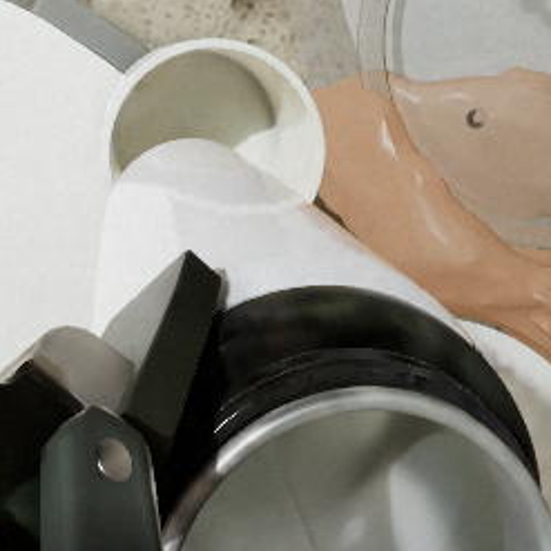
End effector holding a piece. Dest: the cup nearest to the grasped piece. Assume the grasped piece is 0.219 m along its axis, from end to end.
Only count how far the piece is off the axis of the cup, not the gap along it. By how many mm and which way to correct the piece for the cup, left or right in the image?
10.2 mm right

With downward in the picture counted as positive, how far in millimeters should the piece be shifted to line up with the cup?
-28.5 mm
